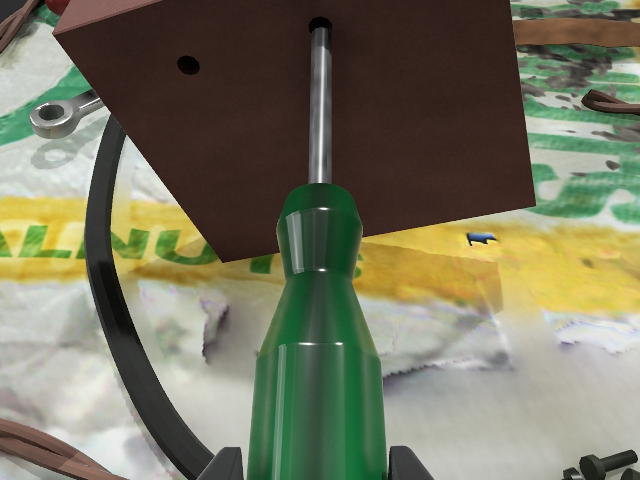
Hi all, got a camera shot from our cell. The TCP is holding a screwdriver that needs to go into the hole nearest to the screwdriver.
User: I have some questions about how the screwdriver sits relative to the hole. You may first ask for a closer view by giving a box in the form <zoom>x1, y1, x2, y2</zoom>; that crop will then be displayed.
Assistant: <zoom>240, 0, 400, 160</zoom>
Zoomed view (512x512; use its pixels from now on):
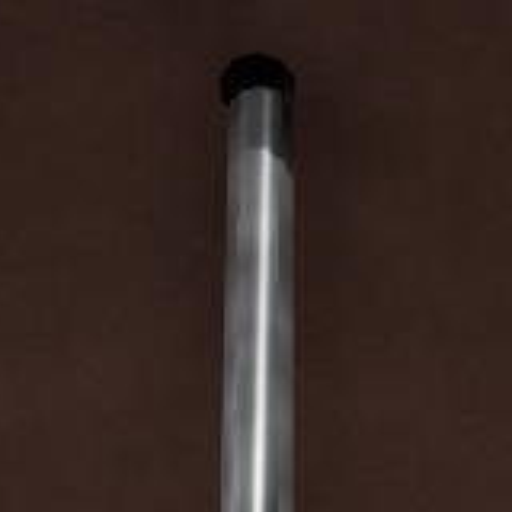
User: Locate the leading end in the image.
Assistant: (261, 107)
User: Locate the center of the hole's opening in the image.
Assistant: (257, 88)
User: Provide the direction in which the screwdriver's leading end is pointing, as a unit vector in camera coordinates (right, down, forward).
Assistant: [0.01, -0.88, 0.48]
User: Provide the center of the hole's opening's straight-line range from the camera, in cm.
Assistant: 16.7 cm
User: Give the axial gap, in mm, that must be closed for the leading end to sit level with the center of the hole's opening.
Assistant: 1 mm
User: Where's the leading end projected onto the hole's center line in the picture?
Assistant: (257, 97)
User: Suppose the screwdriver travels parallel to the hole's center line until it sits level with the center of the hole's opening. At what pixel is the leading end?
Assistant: (261, 98)
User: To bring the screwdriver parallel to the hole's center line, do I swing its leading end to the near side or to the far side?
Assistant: far side
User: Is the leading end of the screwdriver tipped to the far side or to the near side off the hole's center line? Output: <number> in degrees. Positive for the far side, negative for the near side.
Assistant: -10.8
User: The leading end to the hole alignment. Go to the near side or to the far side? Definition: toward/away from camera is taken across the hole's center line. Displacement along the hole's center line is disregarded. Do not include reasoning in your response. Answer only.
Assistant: near side
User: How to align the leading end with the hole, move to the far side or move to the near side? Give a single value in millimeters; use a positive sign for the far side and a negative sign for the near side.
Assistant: -1
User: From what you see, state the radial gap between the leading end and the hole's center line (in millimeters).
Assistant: 1
